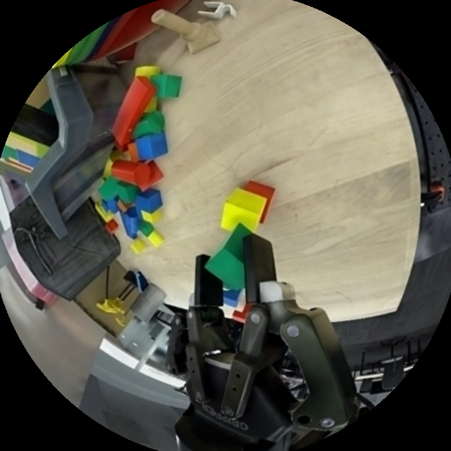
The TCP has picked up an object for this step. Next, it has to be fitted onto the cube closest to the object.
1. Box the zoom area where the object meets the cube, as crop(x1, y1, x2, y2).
crop(200, 180, 310, 290)
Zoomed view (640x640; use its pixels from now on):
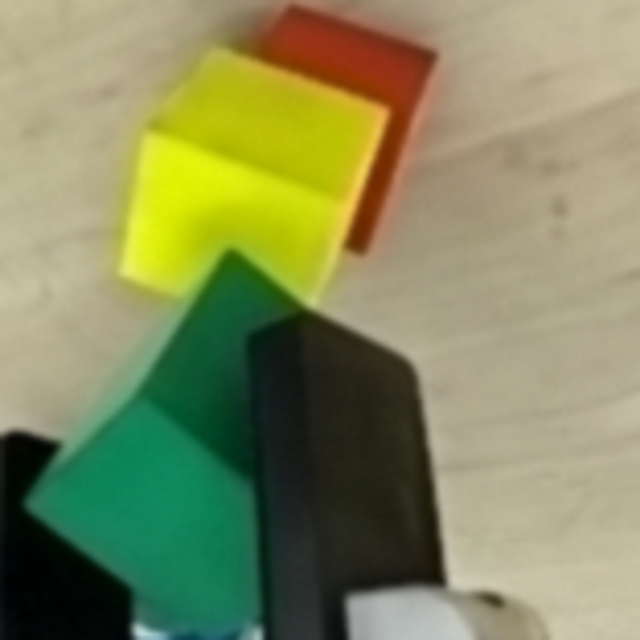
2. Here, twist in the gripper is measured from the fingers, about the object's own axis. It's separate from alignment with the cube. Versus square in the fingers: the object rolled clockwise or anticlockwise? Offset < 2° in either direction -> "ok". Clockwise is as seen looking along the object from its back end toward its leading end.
anticlockwise
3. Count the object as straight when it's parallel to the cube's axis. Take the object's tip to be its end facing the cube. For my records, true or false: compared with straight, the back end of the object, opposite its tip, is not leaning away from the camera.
True
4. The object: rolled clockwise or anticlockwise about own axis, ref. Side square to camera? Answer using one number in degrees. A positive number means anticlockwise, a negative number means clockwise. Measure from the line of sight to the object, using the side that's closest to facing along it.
-17
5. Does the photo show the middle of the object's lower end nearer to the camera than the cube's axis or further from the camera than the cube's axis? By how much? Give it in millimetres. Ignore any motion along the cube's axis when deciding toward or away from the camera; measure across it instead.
1.7 mm further
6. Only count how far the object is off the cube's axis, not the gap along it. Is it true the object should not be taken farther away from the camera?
Yes
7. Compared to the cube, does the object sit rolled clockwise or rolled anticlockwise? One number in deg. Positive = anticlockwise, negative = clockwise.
-22
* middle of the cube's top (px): [222, 243]
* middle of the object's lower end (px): [258, 376]
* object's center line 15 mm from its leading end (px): [220, 452]
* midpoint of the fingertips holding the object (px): [178, 396]
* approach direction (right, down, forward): [0.41, -0.58, 0.71]
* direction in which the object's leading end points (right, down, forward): [0.39, -0.53, 0.75]
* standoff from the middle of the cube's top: 17.8 mm
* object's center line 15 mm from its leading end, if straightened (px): [217, 457]
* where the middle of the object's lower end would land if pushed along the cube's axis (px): [298, 295]
